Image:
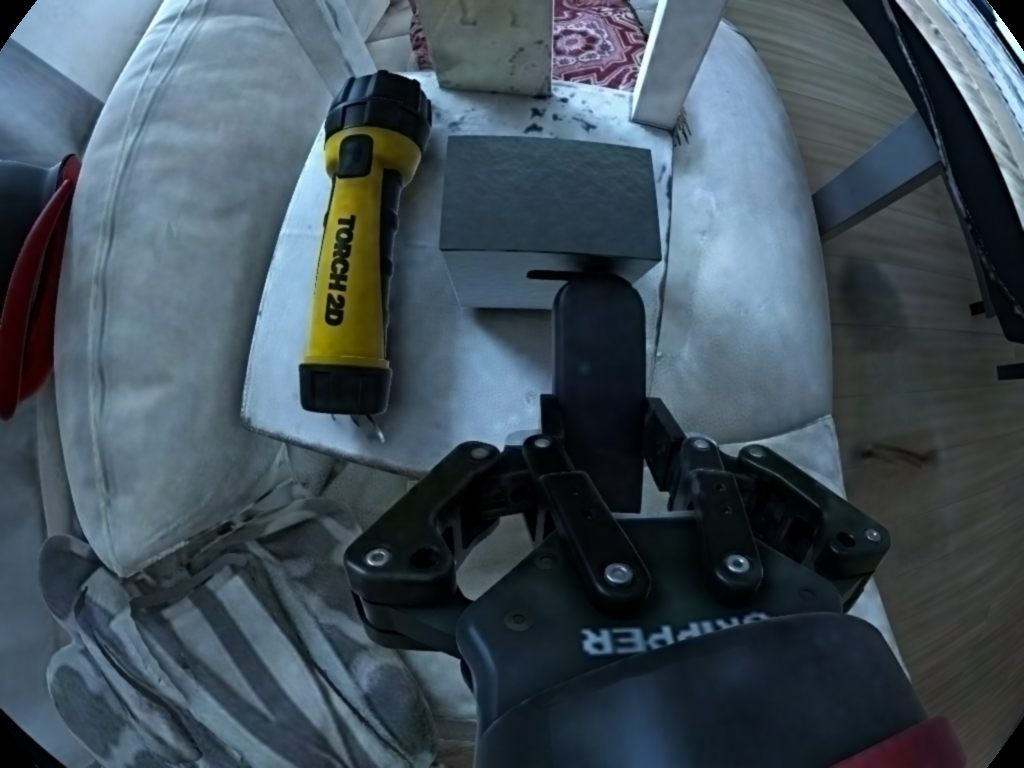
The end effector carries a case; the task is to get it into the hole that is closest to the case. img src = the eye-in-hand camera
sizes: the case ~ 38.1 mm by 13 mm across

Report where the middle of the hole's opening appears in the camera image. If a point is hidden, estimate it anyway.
(572,276)

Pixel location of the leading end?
(597,273)

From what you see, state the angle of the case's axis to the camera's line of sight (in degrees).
76

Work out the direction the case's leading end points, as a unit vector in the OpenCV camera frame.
[0.00, -1.00, -0.02]

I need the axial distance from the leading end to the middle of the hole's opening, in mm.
1

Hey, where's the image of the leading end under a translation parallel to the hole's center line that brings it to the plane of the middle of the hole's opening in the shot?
(597,272)

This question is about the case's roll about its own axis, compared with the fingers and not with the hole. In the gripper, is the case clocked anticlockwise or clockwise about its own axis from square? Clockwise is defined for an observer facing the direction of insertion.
Clockwise

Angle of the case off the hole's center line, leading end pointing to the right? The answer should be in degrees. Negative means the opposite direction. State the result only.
0

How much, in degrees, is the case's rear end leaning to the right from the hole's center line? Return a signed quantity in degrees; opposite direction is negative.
0

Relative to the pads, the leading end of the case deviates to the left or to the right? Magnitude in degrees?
2 degrees left

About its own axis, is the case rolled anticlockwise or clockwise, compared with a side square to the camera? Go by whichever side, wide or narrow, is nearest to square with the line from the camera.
Clockwise

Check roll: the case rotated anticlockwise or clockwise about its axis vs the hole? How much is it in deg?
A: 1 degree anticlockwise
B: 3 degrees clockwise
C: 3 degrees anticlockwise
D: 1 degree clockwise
B

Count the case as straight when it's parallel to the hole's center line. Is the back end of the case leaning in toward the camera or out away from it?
away

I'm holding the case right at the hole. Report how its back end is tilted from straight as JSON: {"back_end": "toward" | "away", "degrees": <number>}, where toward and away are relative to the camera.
{"back_end": "away", "degrees": 3}

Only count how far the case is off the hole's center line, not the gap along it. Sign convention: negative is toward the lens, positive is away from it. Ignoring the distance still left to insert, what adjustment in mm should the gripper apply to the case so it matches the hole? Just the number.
6
